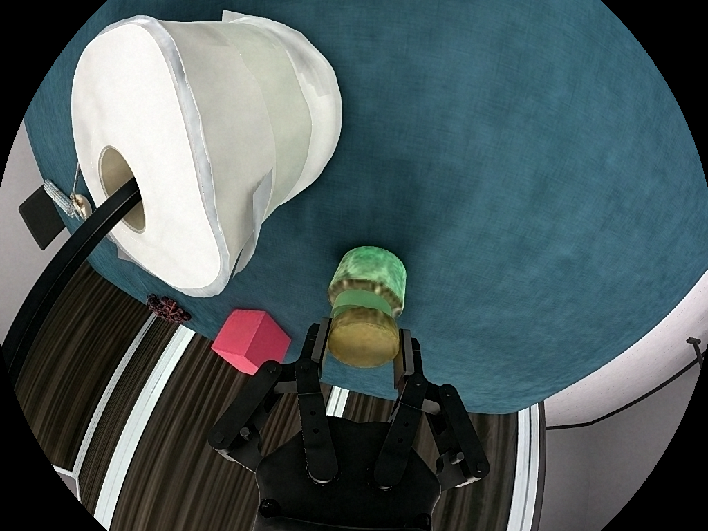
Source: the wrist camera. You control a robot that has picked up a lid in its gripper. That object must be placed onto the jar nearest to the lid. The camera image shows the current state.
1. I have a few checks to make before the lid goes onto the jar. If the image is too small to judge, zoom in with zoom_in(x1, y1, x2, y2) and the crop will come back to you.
zoom_in(310, 270, 440, 400)
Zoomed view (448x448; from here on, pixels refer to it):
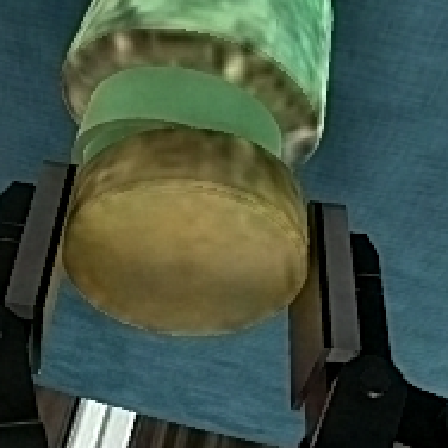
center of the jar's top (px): (170, 180)
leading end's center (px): (188, 212)
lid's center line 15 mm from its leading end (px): (183, 270)
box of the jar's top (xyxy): [71, 118, 271, 232]
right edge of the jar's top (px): (270, 206)
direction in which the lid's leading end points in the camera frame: [0.10, -0.54, 0.83]
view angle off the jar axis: 59°
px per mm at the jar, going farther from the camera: 2.5
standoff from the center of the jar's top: 6.2 mm
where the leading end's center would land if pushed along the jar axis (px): (195, 186)
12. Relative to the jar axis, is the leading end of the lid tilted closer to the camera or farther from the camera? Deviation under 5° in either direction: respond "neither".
farther
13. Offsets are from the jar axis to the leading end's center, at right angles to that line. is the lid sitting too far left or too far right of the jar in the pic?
too far right
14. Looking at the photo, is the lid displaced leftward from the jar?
No
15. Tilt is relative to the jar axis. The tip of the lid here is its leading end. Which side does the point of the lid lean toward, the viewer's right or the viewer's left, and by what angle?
The viewer's left, 7°
